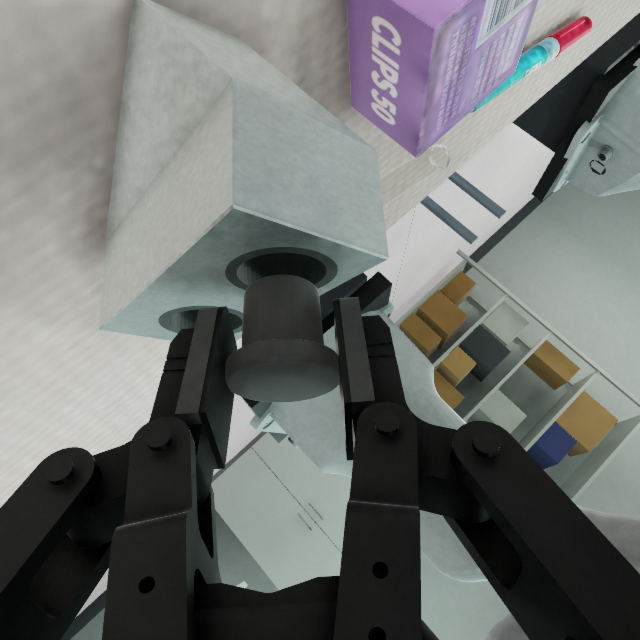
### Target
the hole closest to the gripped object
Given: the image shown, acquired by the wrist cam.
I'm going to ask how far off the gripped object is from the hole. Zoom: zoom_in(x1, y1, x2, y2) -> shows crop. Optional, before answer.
zoom_in(190, 220, 390, 420)
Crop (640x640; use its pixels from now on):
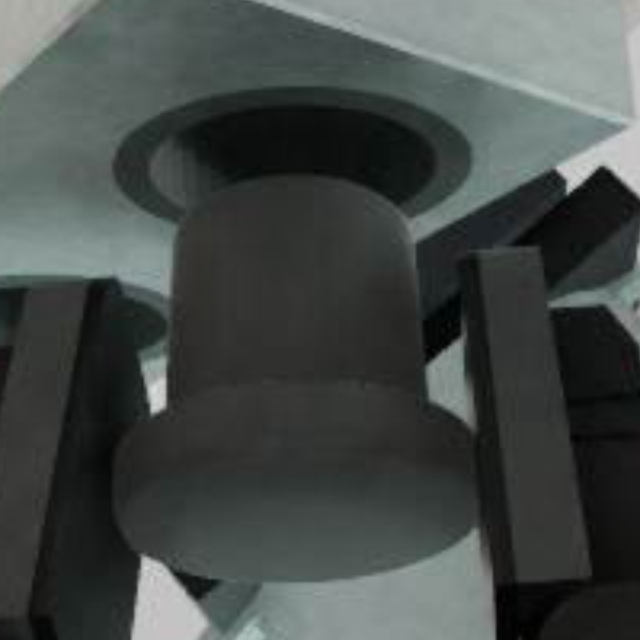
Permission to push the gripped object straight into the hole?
Not yet. Tilt the gripped object's back end 9° away from the viewer, pivoting on its leading end. Then push it straight in.
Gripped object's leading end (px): (293, 234)
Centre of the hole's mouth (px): (294, 170)
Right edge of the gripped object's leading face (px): (412, 231)
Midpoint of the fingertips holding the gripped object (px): (298, 393)
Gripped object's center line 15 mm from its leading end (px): (297, 385)
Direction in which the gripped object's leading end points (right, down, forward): [-0.06, -0.87, 0.48]
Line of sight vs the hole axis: 65°
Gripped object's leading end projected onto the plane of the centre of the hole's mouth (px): (291, 170)
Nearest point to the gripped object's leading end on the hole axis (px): (296, 235)
